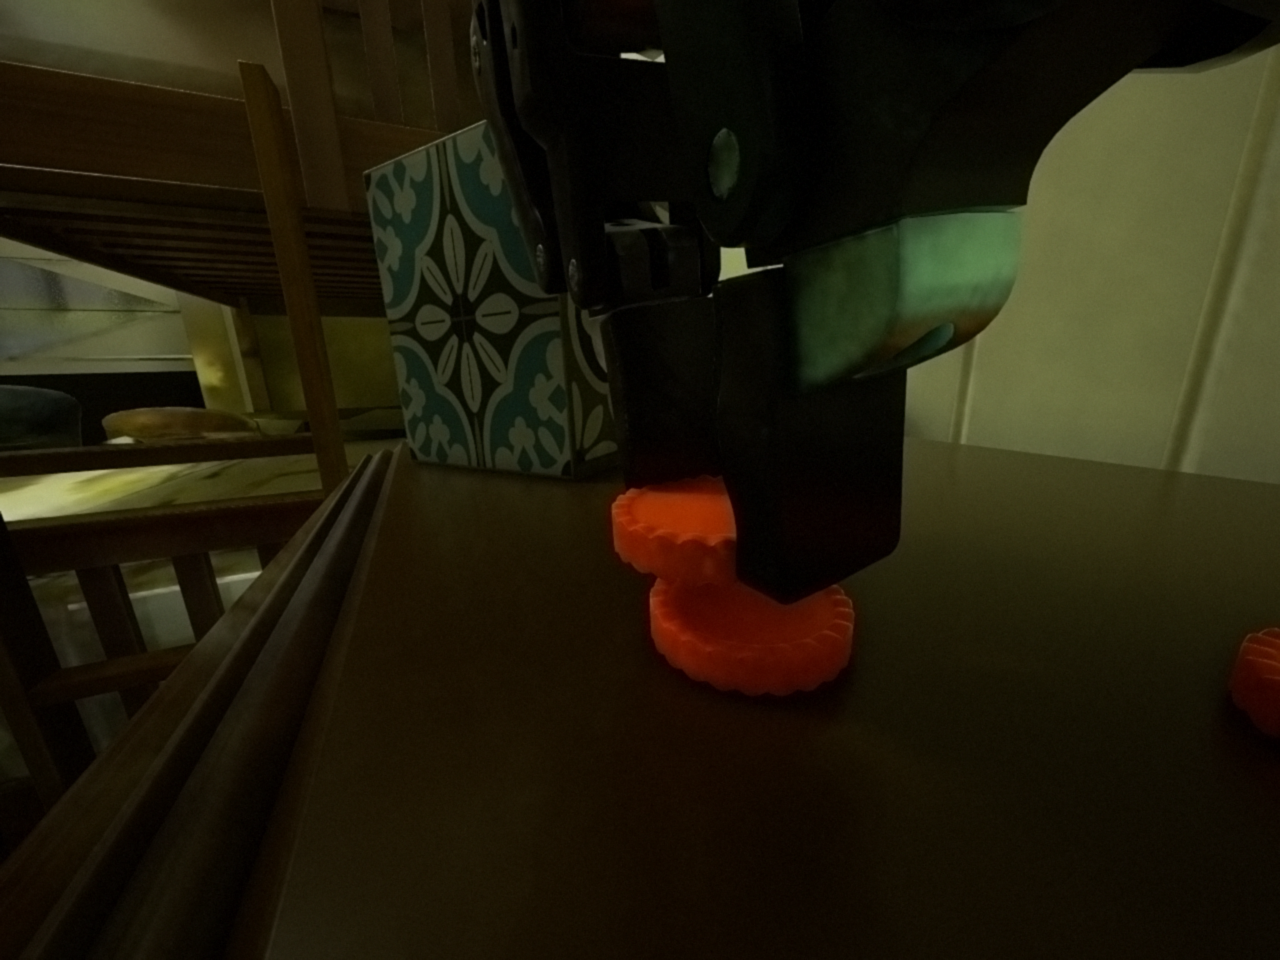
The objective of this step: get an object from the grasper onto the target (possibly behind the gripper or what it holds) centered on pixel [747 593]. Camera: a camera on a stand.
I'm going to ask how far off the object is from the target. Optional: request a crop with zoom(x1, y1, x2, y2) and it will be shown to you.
zoom(500, 290, 950, 740)
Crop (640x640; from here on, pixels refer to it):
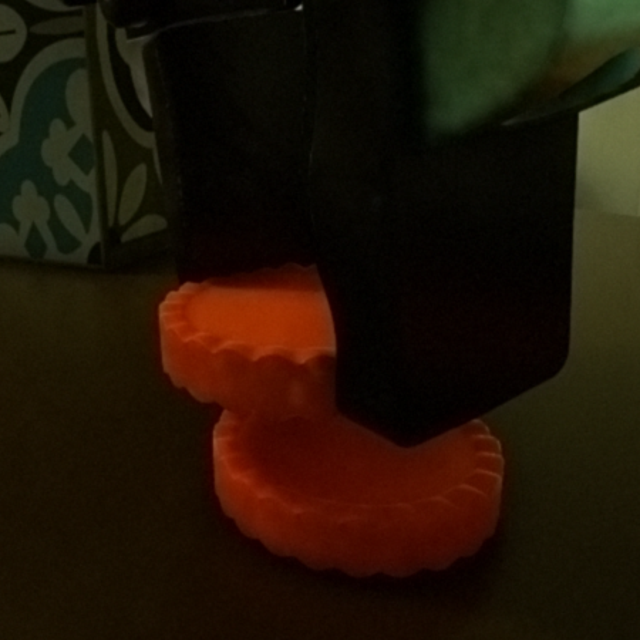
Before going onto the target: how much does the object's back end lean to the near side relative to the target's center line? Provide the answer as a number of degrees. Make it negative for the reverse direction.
1
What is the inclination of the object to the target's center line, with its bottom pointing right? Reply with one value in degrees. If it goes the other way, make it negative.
1
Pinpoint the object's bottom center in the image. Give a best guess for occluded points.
(303, 354)
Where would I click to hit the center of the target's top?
(351, 431)
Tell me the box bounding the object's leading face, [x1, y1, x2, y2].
[162, 309, 454, 424]
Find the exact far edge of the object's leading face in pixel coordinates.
(307, 309)
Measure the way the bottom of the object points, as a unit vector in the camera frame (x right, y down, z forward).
[0.05, 0.96, 0.26]
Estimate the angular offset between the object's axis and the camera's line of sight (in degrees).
67°
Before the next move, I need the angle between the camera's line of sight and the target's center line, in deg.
62°
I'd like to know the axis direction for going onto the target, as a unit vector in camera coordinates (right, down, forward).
[0.04, 0.97, 0.25]
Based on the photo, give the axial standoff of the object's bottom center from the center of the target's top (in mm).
9.3 mm
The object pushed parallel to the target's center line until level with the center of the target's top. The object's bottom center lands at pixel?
(302, 428)
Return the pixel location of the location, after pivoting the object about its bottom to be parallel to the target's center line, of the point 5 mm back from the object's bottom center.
(303, 313)
